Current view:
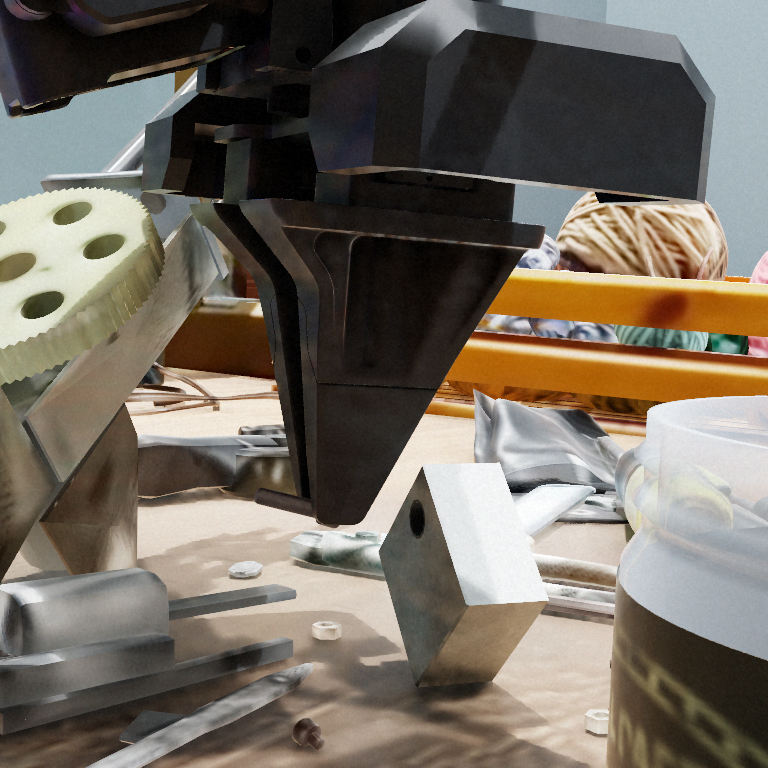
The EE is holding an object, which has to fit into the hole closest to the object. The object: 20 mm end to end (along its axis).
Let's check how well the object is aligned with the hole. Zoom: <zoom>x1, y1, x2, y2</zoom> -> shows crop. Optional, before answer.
<zoom>210, 380, 480, 650</zoom>
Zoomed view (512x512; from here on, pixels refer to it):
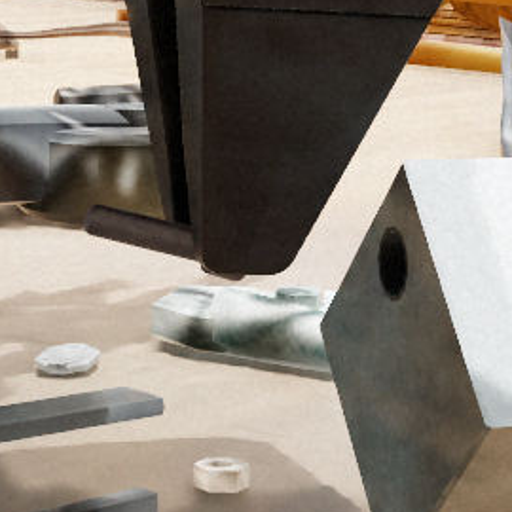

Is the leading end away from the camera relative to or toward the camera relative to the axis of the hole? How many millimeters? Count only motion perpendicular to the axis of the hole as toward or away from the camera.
toward, 0.8 mm

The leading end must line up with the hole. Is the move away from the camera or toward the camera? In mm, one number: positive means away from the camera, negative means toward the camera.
0.8

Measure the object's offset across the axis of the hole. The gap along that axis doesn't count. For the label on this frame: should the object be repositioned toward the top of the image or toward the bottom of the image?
Bottom

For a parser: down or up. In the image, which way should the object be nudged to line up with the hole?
down

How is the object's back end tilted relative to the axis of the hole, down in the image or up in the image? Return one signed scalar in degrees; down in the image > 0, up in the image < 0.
-15

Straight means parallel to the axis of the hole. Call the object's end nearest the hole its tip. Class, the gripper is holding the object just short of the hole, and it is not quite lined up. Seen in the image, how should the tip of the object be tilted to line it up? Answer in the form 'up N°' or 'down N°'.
up 15°

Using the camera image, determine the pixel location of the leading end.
(245, 256)

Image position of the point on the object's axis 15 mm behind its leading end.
(129, 228)

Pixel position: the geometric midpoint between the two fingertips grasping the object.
(238, 266)

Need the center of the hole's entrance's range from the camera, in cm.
31.8 cm

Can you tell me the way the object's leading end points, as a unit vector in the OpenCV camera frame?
[0.91, 0.25, 0.34]

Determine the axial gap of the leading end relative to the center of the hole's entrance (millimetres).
19.6 mm

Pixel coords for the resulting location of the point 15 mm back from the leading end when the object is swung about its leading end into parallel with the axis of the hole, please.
(126, 260)

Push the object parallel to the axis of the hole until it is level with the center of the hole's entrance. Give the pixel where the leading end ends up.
(394, 251)
